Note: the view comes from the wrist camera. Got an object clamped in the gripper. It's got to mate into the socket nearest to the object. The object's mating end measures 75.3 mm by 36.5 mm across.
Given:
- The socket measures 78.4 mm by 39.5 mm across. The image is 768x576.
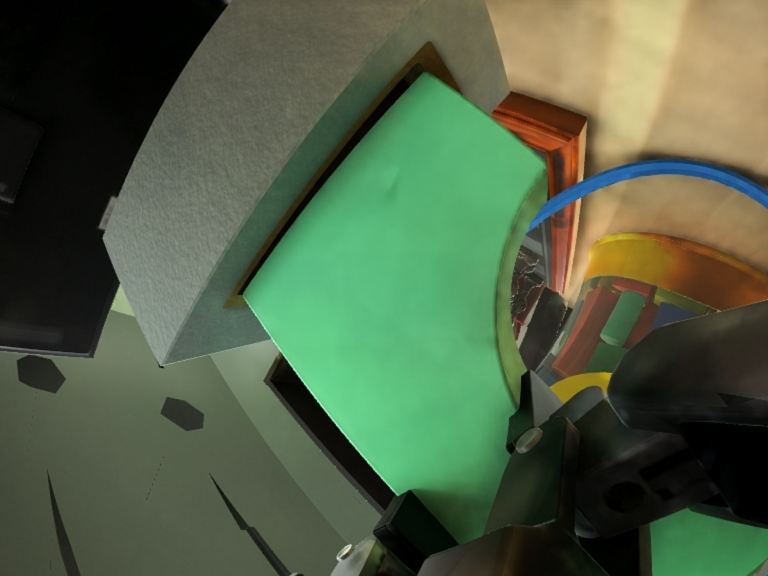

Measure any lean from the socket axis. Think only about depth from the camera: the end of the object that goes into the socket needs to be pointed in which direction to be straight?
Toward the camera

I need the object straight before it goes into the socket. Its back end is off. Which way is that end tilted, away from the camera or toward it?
Toward the camera.

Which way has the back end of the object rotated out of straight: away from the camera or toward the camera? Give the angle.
Toward the camera, 2°

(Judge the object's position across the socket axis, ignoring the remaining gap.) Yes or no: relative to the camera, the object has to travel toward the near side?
No

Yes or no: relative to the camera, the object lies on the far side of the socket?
No

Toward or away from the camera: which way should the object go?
Away from the camera
